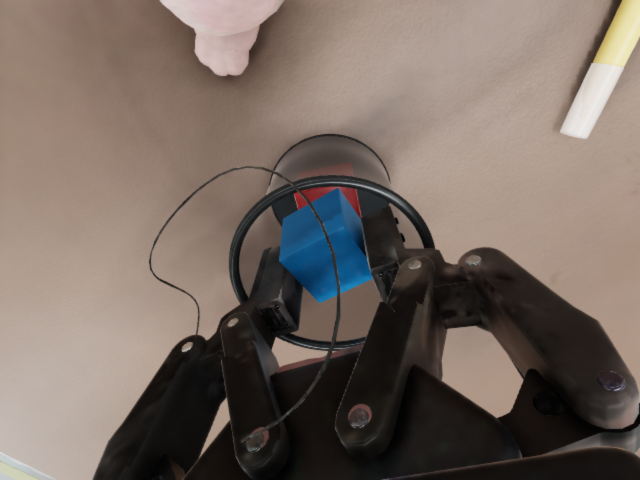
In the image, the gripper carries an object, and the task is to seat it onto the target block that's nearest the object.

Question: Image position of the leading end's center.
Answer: (327, 225)
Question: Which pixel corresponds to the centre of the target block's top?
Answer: (329, 214)
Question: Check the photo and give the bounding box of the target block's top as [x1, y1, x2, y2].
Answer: [292, 179, 364, 245]
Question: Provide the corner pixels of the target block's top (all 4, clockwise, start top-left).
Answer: (292, 192), (354, 179), (364, 234), (307, 245)
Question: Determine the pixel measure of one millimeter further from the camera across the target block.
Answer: 1.6
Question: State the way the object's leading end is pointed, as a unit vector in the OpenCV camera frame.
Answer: [-0.03, -0.61, 0.79]
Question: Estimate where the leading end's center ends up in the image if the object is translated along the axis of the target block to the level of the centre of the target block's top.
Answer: (327, 213)
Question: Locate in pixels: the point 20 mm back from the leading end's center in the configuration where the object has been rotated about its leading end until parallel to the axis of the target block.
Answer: (327, 243)
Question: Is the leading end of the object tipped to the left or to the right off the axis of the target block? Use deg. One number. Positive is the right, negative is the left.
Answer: -2.8
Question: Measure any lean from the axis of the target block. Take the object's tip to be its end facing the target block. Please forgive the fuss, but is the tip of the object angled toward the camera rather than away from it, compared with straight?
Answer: Yes
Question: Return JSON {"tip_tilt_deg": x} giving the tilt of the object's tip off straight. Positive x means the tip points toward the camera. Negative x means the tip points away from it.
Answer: {"tip_tilt_deg": 8.3}
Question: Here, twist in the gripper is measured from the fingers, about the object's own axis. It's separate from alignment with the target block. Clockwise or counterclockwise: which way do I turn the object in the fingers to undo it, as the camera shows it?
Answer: clockwise
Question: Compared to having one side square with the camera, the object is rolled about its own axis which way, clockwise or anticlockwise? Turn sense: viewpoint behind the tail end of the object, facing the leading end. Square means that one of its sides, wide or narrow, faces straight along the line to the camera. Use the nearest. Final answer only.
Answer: anticlockwise
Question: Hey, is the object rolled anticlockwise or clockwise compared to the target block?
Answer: anticlockwise
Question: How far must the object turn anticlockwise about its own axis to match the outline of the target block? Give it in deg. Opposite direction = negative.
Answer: -19.7
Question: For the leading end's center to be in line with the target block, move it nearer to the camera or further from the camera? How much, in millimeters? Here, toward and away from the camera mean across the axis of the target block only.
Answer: further, 0.4 mm
